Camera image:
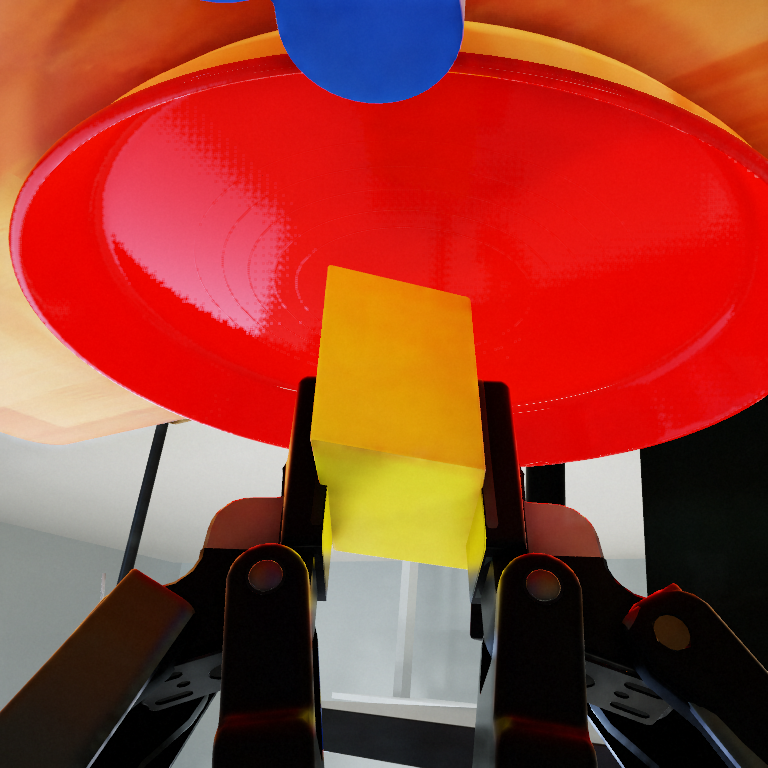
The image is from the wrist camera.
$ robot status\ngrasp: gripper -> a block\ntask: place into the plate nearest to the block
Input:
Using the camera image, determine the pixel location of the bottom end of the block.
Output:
(402, 347)
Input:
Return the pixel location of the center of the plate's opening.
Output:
(408, 362)
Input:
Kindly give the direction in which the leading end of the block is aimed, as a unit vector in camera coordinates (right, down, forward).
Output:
[0.02, -0.78, 0.63]
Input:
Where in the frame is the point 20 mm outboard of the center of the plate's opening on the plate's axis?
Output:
(402, 437)
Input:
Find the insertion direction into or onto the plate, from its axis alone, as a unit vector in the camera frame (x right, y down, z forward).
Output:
[0.08, -0.91, 0.40]
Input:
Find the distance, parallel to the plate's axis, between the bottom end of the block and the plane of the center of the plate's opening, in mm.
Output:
8.8 mm
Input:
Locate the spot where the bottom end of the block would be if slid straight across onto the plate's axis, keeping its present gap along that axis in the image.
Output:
(405, 394)
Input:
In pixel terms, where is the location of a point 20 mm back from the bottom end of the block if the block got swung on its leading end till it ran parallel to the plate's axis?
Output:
(394, 436)
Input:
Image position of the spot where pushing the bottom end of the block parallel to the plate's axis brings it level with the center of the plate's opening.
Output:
(405, 311)
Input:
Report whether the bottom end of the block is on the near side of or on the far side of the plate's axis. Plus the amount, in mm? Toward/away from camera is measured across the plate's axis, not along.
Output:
25.4 mm to the near side
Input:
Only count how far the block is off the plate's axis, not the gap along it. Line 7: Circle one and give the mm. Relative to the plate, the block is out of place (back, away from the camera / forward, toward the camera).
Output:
Forward, toward the camera, 25.4 mm
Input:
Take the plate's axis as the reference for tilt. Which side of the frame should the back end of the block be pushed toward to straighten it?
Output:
Left
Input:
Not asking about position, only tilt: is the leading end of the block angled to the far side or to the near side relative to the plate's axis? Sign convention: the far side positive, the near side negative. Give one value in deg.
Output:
15
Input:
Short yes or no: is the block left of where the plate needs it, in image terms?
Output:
Yes
